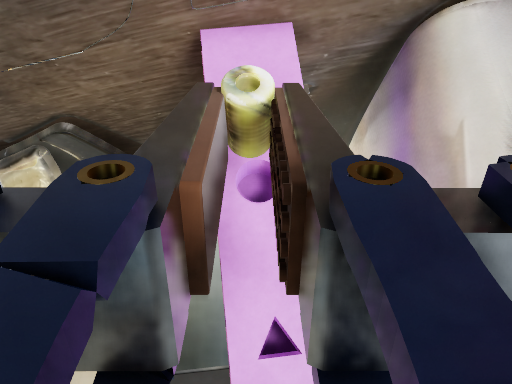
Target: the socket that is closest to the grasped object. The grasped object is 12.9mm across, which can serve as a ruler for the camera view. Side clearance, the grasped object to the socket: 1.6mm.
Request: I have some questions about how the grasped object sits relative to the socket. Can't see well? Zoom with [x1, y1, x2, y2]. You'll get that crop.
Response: [150, 40, 370, 260]
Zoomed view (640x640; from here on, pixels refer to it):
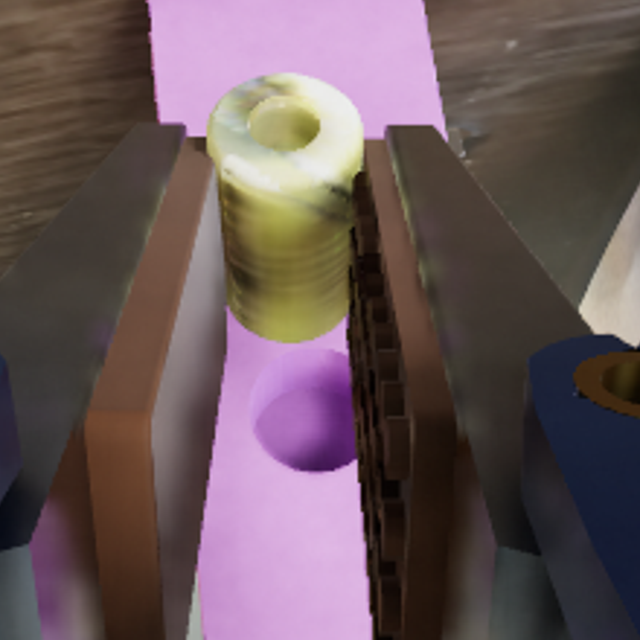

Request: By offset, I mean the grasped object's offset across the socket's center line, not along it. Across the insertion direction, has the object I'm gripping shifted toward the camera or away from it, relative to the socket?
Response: It has shifted away from the camera.

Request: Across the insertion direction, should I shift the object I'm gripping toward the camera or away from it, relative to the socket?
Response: I should shift it toward the camera.

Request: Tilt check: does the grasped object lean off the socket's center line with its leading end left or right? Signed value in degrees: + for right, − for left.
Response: 1

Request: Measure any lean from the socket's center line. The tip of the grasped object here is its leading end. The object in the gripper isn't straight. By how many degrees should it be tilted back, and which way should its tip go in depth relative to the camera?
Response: 11°, tip away from the camera

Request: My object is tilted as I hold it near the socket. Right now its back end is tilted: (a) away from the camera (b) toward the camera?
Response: a

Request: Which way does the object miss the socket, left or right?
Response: left

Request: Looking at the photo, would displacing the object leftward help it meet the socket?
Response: No

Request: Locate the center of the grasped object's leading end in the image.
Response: (289, 293)

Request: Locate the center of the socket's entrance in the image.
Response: (314, 409)

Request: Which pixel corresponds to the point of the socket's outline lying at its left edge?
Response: (247, 406)

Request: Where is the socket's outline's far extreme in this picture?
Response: (316, 347)

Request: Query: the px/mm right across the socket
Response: 8.2

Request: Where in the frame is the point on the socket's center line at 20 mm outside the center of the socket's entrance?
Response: (318, 344)

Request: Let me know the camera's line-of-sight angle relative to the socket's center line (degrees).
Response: 20°

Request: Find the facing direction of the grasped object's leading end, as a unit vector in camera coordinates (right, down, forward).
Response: [0.00, 0.49, 0.87]

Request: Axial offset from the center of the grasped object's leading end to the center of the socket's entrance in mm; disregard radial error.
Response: 28.9 mm

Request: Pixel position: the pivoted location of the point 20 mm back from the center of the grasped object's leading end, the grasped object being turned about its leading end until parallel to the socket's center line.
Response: (289, 186)

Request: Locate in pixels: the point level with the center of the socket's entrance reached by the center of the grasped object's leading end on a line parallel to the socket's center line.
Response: (289, 396)

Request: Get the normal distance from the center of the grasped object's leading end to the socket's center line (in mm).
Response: 3.4 mm
